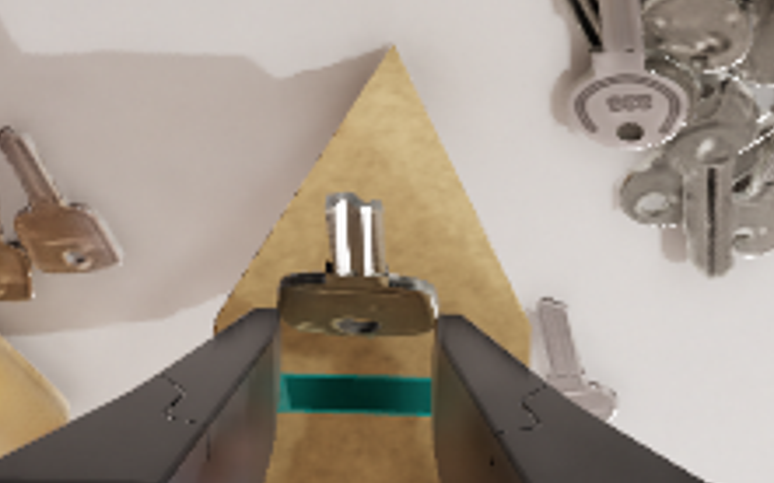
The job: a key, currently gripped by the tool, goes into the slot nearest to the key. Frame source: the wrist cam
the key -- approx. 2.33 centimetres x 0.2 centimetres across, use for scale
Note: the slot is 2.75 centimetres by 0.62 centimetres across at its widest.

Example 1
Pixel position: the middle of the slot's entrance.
(365, 394)
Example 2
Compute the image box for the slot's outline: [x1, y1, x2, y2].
[279, 376, 451, 413]
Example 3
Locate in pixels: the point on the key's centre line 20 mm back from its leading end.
(355, 282)
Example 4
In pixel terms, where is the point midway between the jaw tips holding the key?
(370, 331)
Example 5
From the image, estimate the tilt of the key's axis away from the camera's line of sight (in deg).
20.1
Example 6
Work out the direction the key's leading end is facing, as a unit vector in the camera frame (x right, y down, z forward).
[0.02, 0.31, 0.95]
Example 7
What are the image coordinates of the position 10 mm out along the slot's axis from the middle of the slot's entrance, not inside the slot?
(363, 358)
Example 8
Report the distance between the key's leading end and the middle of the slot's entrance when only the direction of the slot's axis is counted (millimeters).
20
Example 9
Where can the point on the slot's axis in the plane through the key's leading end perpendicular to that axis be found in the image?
(360, 320)
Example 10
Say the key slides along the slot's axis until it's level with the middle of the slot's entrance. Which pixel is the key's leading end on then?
(365, 405)
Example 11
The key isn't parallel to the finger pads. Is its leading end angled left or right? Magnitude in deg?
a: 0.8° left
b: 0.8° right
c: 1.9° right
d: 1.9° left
c
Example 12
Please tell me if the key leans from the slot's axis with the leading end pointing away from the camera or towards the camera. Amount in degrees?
16.5° away
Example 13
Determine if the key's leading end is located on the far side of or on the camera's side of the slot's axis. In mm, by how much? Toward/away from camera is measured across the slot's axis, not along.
2 mm to the camera's side
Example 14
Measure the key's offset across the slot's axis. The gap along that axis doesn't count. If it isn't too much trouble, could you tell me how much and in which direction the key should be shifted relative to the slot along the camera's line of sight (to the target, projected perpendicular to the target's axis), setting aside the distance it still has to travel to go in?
2 mm away from the camera
